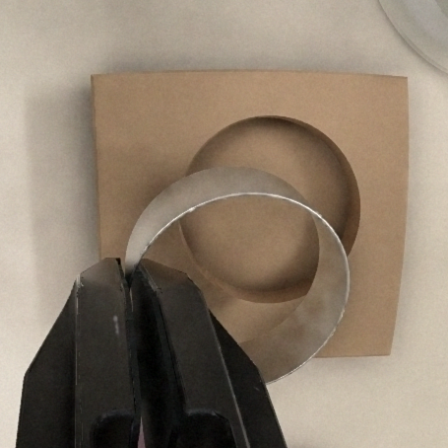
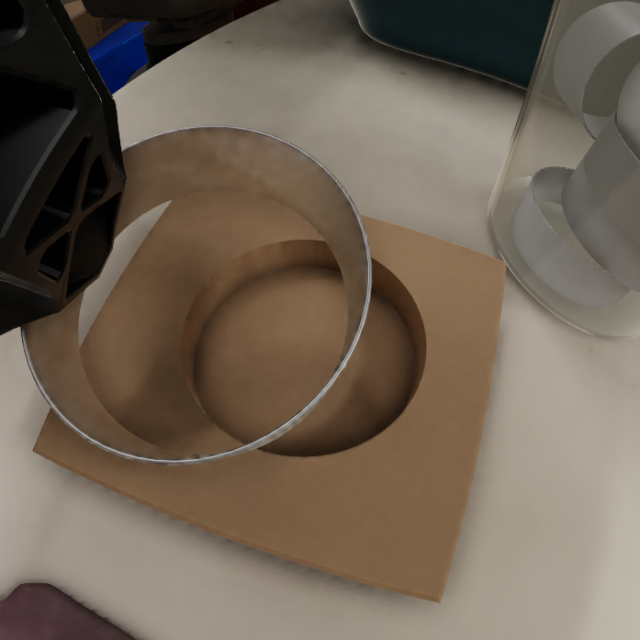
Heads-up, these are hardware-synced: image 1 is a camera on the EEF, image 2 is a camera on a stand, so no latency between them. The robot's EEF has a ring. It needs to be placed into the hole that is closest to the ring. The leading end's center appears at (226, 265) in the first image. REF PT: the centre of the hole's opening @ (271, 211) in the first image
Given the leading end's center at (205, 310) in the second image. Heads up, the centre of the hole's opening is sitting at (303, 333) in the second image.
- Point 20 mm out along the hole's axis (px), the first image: (286, 225)
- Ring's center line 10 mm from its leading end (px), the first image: (235, 286)
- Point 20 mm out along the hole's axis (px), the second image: (302, 272)
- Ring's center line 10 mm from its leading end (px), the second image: (191, 288)
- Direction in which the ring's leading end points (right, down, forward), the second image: [-0.09, 0.06, 0.99]
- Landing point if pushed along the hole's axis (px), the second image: (224, 356)
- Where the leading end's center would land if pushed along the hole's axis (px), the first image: (222, 248)
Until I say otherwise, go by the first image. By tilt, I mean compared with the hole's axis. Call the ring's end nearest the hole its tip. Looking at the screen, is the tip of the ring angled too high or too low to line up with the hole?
Too high
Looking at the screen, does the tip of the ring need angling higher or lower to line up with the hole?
Lower
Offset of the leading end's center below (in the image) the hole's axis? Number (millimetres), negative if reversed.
10
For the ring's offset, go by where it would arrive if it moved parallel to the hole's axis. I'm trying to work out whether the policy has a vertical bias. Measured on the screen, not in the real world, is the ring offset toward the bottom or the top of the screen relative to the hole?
Bottom
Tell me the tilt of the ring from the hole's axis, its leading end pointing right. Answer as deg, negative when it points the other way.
-7
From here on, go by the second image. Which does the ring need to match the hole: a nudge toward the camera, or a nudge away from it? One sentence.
It needs a nudge away from the camera.
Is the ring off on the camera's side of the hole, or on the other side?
the camera's side
